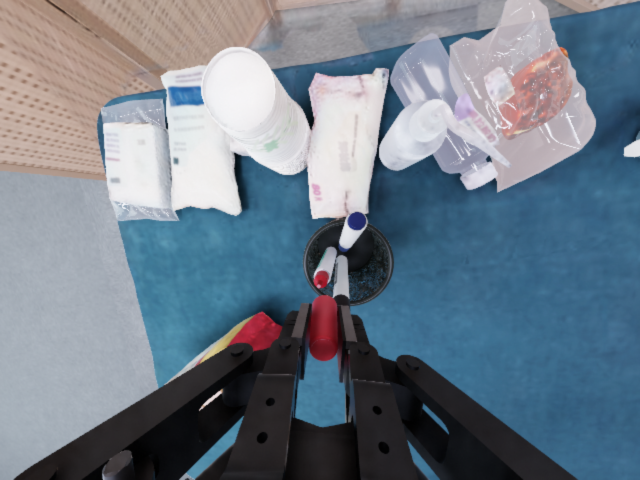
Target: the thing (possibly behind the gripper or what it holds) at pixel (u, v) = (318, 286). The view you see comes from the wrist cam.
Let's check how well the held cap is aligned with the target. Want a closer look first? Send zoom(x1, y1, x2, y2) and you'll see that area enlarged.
zoom(290, 250, 390, 350)
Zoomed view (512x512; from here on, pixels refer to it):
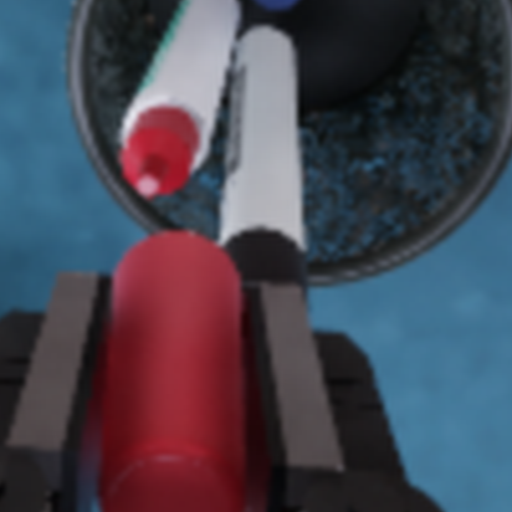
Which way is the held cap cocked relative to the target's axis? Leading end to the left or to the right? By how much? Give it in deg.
4° left
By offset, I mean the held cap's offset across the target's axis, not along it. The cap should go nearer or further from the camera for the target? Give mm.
Nearer, 1 mm.
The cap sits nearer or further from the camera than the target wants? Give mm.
Further, 1 mm.
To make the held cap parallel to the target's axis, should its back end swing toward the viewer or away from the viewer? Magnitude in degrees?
1° away
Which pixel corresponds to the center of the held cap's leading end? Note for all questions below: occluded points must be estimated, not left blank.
(176, 290)
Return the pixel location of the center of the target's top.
(147, 186)
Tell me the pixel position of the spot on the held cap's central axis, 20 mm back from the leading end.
(174, 372)
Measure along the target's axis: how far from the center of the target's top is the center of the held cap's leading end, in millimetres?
29 mm
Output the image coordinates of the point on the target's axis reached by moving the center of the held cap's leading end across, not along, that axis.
(125, 268)
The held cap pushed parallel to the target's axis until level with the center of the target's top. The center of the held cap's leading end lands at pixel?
(190, 204)
